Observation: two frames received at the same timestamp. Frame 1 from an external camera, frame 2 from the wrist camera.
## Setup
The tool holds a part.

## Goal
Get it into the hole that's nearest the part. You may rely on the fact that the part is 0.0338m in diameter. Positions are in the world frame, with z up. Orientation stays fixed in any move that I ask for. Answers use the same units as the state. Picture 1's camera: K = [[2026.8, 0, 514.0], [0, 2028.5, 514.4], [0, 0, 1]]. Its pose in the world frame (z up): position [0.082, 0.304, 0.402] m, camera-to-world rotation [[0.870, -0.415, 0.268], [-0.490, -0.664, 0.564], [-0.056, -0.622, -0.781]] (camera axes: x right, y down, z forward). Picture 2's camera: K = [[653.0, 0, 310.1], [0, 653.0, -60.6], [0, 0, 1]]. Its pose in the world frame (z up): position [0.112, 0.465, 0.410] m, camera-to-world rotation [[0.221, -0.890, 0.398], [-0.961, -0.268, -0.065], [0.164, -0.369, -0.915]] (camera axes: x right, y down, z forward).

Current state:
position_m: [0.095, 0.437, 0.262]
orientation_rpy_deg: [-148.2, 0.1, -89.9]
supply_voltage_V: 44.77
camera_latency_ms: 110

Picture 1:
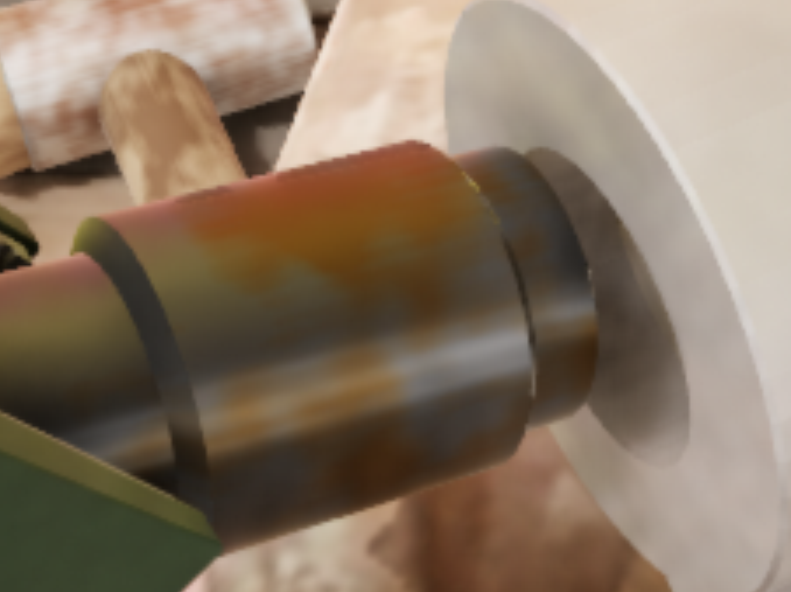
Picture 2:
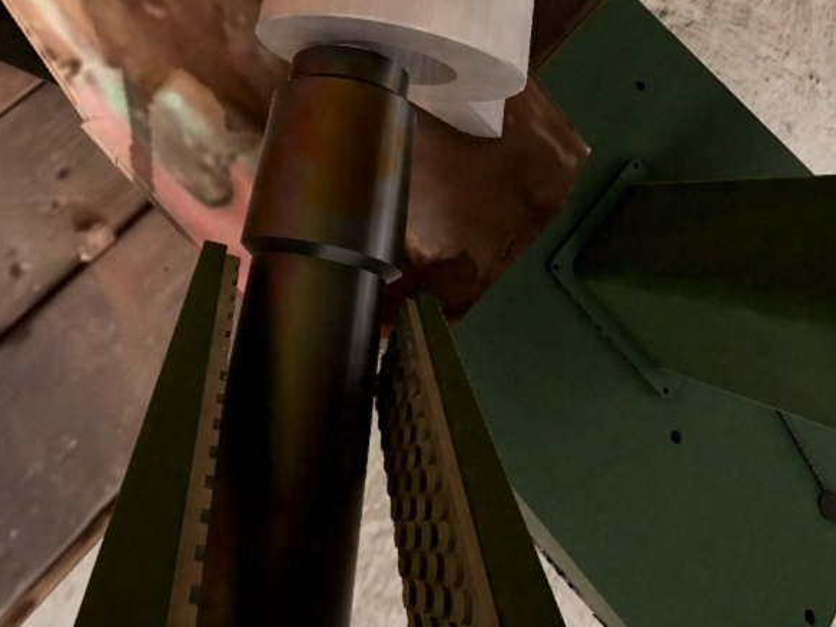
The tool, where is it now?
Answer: [0.095, 0.437, 0.262]
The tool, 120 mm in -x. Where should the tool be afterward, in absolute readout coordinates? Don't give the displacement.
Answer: [-0.025, 0.437, 0.262]
